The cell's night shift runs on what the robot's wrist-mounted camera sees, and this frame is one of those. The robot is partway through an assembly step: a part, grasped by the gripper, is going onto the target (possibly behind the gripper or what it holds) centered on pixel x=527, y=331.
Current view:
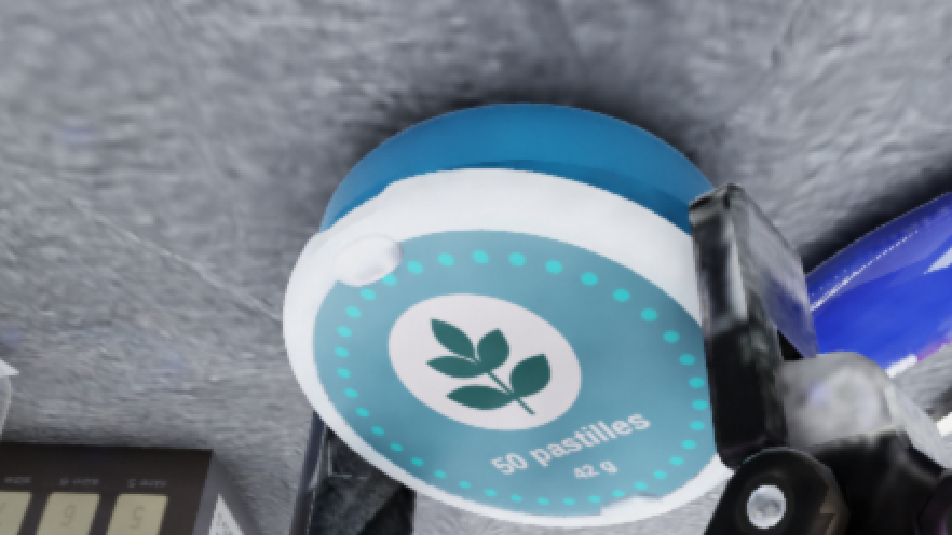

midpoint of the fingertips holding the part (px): (526, 296)
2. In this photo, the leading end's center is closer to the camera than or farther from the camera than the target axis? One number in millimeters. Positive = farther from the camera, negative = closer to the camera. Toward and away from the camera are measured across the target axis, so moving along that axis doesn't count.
-6.1
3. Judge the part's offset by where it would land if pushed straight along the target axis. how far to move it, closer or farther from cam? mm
farther, 6.1 mm
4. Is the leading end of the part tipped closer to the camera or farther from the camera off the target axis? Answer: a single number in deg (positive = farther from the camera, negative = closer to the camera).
7
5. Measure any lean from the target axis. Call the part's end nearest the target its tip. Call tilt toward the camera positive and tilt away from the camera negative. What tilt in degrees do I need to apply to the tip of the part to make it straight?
+7°
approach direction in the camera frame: [0.00, -0.82, 0.58]
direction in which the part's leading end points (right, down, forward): [0.17, -0.72, 0.67]
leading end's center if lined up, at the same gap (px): (526, 395)
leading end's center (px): (523, 374)
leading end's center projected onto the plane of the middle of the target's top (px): (524, 309)
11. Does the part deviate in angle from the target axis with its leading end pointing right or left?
right
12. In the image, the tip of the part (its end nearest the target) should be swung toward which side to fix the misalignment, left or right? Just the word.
left
